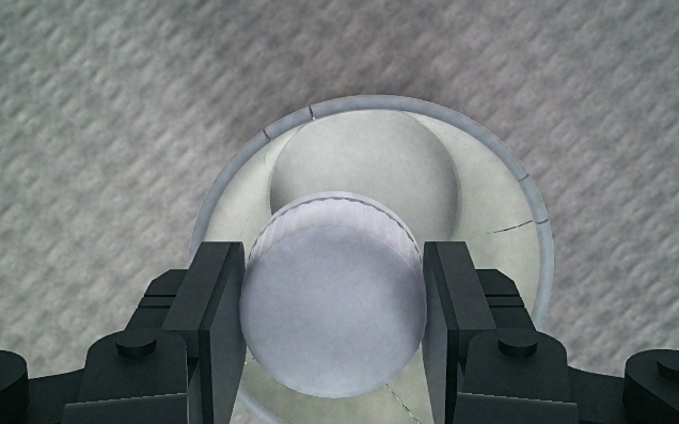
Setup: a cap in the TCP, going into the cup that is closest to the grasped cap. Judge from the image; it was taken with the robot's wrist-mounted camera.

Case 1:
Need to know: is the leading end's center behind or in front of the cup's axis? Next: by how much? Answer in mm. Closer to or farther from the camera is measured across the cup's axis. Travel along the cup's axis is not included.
In front, 5.7 mm
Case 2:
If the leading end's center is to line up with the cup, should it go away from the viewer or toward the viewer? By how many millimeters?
Away, 5.7 mm
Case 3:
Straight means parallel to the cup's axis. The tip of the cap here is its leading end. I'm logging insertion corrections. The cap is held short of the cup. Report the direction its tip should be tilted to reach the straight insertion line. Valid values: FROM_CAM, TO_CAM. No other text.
FROM_CAM
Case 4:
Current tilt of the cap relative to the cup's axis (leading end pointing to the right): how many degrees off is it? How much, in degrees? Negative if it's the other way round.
0.8
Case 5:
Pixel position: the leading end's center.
[335, 274]
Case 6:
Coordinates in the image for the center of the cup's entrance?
[374, 283]
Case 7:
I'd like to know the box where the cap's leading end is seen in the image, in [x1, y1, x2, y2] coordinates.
[247, 191, 422, 353]
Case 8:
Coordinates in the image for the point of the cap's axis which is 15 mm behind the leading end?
[333, 308]
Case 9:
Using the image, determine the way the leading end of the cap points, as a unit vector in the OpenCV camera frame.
[0.00, -0.27, 0.96]
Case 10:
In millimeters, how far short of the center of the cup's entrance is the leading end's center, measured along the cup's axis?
11.6 mm
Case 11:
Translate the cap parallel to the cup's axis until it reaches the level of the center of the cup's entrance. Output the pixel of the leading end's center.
[336, 256]
